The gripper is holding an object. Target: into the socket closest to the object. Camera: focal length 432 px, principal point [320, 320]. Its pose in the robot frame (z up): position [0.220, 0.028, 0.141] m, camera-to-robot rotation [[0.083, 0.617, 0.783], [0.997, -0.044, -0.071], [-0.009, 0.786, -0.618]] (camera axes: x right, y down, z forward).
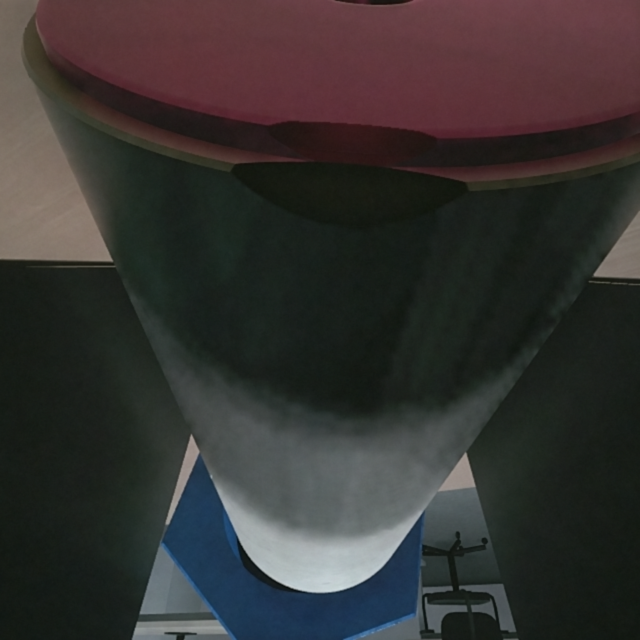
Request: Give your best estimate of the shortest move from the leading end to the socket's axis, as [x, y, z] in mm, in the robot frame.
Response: [-0.5, -4.3, -2.2]
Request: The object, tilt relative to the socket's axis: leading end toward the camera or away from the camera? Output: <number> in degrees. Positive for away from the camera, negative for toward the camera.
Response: -2
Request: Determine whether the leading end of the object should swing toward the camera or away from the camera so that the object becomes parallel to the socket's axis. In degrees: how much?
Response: Away, 2 deg
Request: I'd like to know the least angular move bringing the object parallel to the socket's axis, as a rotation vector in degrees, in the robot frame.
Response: [0, 2, 0]
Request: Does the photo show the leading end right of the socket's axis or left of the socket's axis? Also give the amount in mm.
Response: Right, 4.3 mm
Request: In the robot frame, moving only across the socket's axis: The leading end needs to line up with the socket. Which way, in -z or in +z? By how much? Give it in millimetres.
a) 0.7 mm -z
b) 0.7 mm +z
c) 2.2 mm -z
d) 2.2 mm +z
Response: c
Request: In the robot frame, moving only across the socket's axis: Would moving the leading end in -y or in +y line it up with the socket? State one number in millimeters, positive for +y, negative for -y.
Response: -4.3
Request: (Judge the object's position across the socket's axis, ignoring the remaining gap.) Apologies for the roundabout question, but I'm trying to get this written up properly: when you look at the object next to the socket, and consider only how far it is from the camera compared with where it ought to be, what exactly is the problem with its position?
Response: It's too close to the camera
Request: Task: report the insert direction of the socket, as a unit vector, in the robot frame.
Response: [0.99, -0.11, 0.00]
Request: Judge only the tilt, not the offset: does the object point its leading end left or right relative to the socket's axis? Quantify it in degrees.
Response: 0 deg
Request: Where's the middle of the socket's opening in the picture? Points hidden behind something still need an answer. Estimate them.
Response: [303, 500]
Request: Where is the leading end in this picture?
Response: [319, 491]
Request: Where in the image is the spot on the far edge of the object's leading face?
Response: [321, 412]
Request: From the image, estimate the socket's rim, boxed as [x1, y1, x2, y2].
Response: [223, 426, 381, 592]
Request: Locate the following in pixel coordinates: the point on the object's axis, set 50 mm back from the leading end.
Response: [329, 384]
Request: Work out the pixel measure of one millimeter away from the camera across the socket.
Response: 3.8
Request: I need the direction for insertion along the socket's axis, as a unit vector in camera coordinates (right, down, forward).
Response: [-0.03, 0.62, 0.79]
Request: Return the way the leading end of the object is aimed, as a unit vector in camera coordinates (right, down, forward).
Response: [-0.03, 0.64, 0.77]
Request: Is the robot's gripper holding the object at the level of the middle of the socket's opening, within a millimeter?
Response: No
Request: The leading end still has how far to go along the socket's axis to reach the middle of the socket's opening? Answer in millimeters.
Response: 15.9 mm
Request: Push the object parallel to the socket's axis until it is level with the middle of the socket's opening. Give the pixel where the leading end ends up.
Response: [318, 508]
